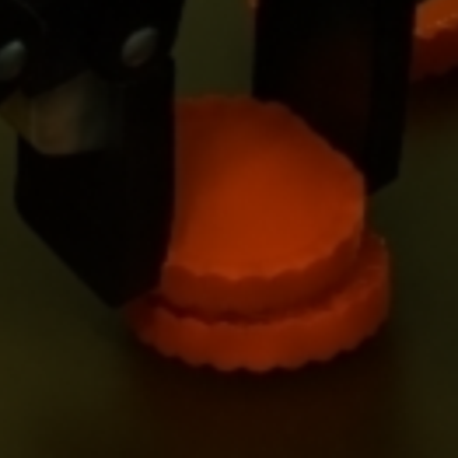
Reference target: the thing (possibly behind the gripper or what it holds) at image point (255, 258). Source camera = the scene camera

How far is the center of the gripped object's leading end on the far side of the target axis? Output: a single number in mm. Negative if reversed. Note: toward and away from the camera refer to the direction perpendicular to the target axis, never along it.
-1

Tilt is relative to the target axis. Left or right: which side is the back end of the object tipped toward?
Right

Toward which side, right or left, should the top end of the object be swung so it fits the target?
left

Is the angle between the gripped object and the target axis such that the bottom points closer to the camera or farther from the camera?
farther

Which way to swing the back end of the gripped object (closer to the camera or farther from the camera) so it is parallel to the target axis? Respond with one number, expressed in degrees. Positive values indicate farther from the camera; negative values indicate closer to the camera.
+14

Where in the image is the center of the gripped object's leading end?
(227, 223)

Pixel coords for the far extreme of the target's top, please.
(252, 194)

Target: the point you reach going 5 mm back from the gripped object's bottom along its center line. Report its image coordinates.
(230, 193)

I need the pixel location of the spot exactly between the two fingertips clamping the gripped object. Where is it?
(205, 202)

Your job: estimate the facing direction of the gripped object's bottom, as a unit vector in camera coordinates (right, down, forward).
[-0.05, 0.76, 0.65]

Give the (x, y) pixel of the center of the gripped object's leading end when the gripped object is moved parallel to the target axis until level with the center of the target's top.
(228, 262)
